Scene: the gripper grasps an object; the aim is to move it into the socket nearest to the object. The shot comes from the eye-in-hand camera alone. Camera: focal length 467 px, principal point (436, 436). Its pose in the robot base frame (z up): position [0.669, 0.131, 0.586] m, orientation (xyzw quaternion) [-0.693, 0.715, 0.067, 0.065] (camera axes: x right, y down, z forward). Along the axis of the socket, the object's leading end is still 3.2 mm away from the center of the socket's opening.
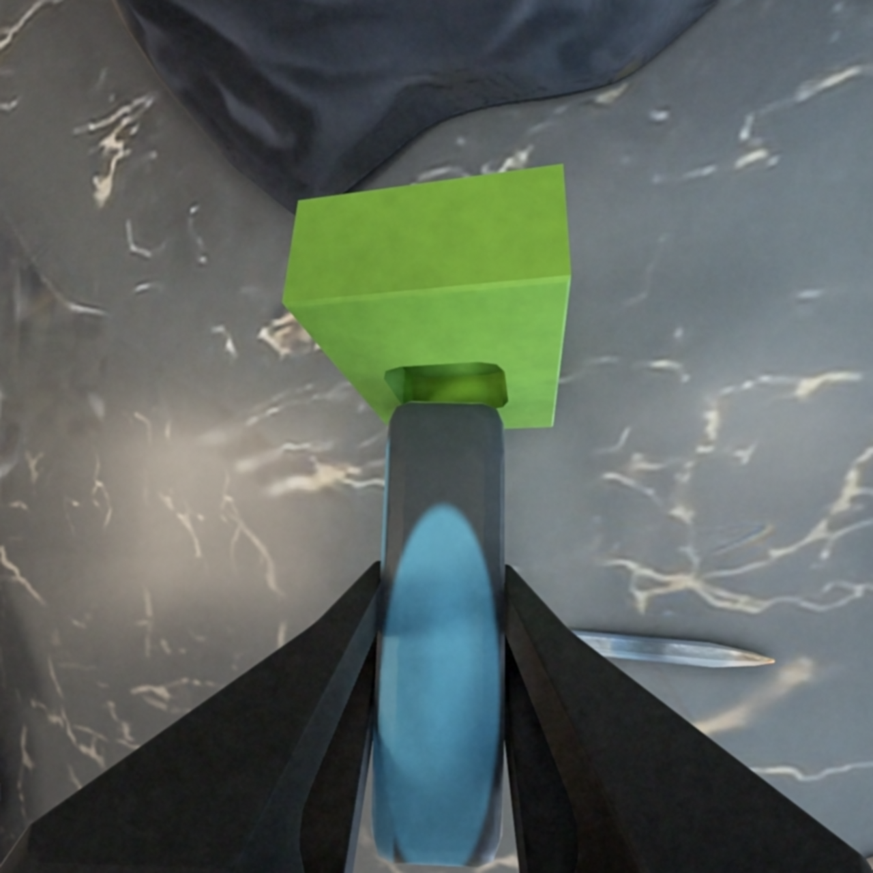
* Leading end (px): (446, 409)
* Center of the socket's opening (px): (448, 390)
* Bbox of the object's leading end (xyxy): [394, 396, 499, 420]
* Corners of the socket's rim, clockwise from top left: (376, 368), (503, 360), (509, 409), (407, 413)
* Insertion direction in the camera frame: [0.03, -0.95, 0.32]
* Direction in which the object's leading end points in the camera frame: [0.03, -0.98, 0.19]
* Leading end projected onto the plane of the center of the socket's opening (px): (446, 397)

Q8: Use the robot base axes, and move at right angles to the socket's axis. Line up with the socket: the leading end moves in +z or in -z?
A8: +z

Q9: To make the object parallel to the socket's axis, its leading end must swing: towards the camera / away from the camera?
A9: Away

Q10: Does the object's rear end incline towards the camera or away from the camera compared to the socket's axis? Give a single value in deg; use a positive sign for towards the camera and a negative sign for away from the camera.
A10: -8

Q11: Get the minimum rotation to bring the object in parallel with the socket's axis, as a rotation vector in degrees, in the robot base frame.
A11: [0, 7, 1]

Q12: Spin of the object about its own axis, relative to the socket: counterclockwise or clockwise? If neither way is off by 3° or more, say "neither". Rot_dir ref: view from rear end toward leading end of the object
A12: Clockwise

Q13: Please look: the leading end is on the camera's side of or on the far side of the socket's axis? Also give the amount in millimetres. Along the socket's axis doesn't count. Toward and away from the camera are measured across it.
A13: Far side, 4.1 mm

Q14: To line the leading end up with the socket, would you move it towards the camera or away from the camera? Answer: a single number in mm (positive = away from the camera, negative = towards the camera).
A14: -4.1
